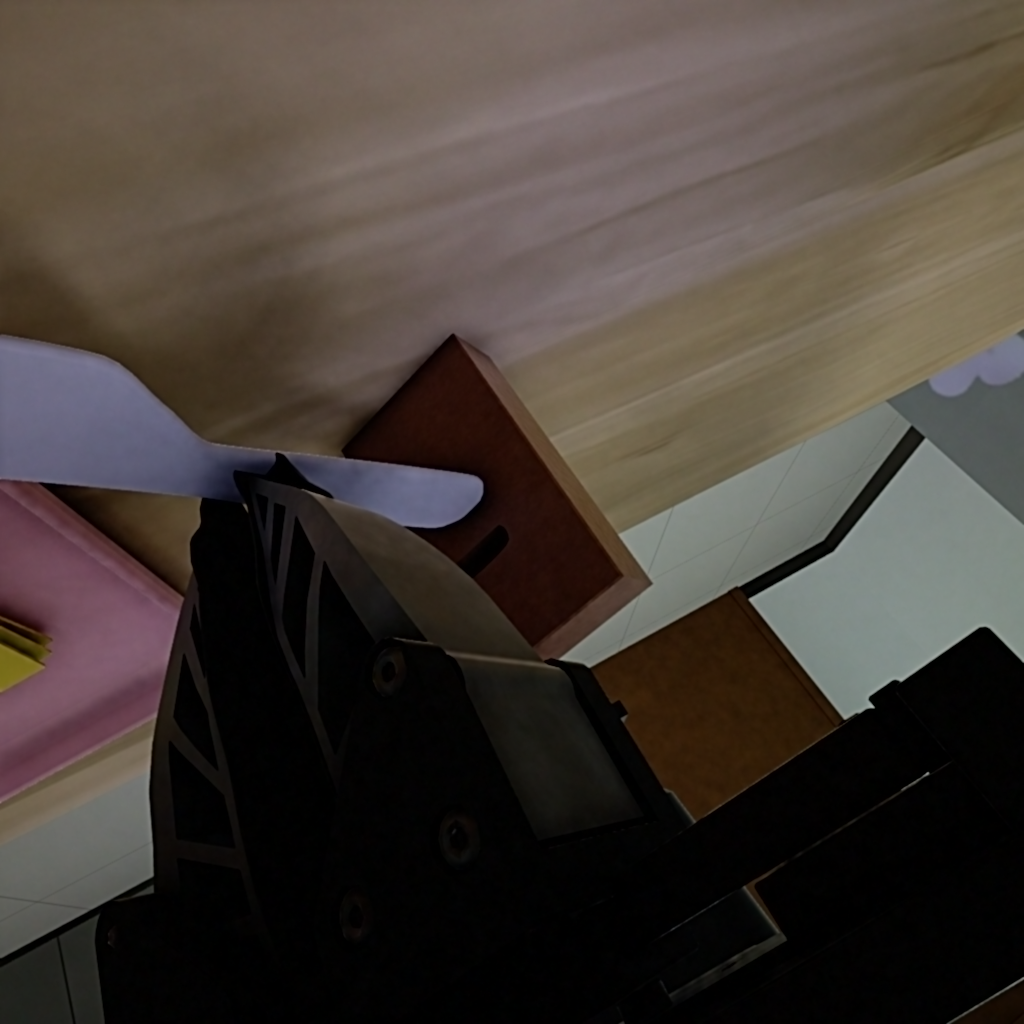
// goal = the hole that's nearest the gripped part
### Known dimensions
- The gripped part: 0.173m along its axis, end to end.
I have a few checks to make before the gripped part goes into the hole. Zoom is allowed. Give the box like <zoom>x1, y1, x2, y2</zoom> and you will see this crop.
<zoom>260, 400, 550, 690</zoom>
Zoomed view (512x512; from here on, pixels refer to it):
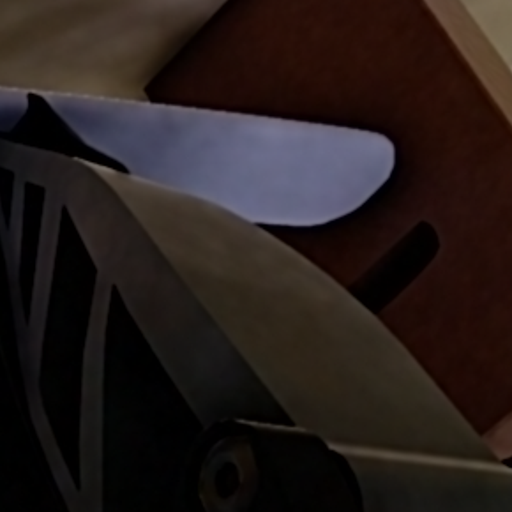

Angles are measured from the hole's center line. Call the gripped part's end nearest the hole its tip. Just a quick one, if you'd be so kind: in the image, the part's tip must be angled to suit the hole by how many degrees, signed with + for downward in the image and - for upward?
+4.8°

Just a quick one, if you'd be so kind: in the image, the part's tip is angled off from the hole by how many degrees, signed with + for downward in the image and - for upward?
-4.8°

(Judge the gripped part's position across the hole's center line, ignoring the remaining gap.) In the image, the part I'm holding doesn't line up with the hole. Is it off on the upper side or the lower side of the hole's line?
upper

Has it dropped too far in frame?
No

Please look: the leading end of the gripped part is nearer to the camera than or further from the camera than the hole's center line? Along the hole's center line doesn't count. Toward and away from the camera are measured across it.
further

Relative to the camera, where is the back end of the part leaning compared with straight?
Toward the camera
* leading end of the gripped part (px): (370, 188)
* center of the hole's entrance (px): (382, 282)
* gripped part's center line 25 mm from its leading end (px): (274, 173)
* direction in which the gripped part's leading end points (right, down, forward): [0.48, 0.08, 0.87]
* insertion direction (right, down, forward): [0.52, 0.18, 0.84]
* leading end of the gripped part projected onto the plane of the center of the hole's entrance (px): (379, 191)
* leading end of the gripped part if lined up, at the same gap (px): (373, 280)
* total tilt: 6.5 deg
